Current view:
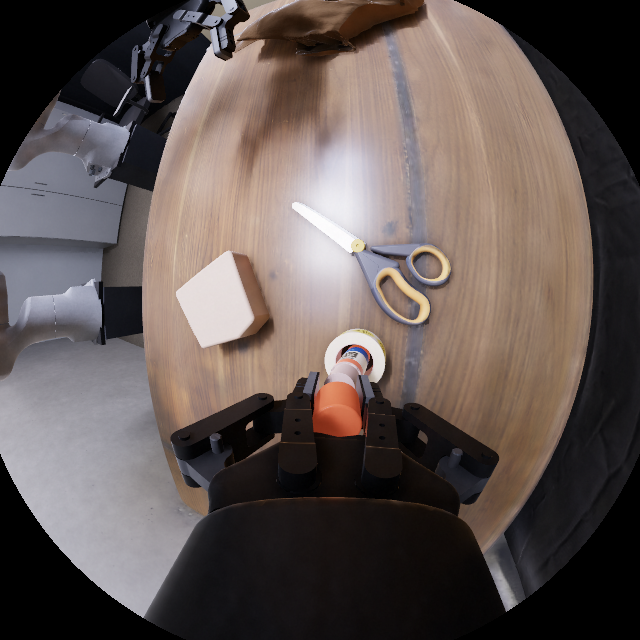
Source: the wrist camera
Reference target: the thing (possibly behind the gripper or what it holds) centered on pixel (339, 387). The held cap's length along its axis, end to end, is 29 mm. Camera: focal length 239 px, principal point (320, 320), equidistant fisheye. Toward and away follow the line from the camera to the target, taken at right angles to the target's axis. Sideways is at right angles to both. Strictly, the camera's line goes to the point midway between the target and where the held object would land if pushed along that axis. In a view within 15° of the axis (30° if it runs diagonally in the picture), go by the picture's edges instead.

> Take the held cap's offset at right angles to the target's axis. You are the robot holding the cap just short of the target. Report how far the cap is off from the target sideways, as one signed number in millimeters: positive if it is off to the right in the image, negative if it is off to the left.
+3.3 mm
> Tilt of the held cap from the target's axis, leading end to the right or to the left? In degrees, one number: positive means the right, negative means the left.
-13
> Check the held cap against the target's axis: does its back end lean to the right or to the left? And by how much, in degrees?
Right, 13 deg
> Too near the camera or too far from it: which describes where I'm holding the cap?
Too near the camera.
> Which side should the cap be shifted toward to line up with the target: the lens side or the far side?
the far side
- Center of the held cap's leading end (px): (337, 400)
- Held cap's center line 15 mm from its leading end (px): (337, 413)
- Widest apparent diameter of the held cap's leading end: 43 px
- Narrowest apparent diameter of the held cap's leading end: 37 px
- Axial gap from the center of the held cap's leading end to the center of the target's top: 27.6 mm
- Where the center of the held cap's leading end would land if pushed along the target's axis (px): (345, 385)
